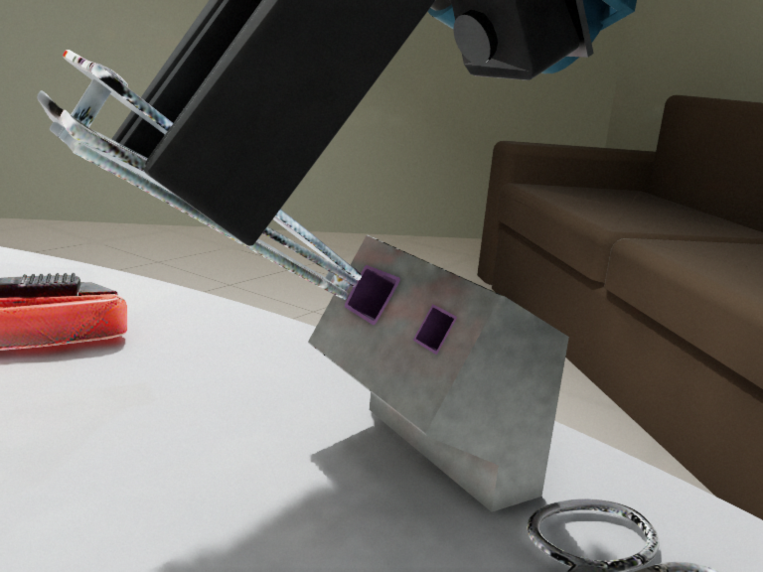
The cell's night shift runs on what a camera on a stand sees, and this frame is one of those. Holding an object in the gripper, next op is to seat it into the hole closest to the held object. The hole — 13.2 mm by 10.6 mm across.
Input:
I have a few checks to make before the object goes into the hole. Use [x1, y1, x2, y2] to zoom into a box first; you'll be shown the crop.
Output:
[230, 140, 480, 390]
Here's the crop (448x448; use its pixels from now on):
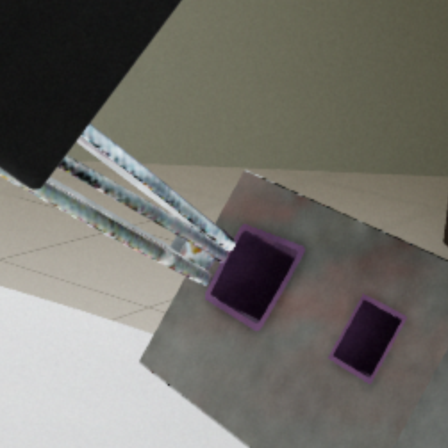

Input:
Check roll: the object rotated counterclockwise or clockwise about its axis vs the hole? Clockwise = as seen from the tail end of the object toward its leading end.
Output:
Clockwise

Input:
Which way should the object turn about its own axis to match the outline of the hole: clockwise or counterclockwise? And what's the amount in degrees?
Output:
Counterclockwise, 4 degrees

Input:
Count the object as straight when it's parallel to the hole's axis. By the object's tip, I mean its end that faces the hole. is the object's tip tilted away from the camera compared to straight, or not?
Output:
yes

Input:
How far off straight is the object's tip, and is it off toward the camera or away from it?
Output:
4°, away from the camera

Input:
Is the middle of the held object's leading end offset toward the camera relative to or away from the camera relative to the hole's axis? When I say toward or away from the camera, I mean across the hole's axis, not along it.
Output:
Away

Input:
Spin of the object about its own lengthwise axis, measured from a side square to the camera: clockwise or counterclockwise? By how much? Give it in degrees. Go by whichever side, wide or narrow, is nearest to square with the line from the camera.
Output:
Clockwise, 2 degrees

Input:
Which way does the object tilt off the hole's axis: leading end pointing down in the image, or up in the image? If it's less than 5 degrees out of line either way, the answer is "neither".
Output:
neither

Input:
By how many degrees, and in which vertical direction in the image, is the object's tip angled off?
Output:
4° down

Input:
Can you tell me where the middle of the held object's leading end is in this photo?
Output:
[217, 259]

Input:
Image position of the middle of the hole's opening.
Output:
[252, 273]

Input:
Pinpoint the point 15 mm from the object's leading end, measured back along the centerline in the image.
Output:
[138, 208]

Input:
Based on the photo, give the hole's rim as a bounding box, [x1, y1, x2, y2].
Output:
[208, 225, 299, 325]

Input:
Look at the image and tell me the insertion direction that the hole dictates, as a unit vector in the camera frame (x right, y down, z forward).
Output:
[0.71, 0.39, 0.59]

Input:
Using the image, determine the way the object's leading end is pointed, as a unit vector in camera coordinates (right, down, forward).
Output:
[0.63, 0.43, 0.65]

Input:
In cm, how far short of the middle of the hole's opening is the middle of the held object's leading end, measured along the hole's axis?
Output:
0.25 cm

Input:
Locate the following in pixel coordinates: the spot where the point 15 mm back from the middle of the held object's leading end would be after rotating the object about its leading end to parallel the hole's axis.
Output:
[129, 212]

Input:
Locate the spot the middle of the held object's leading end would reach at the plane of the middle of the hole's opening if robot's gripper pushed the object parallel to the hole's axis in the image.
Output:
[231, 267]

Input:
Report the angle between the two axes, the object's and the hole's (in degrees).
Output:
6 degrees
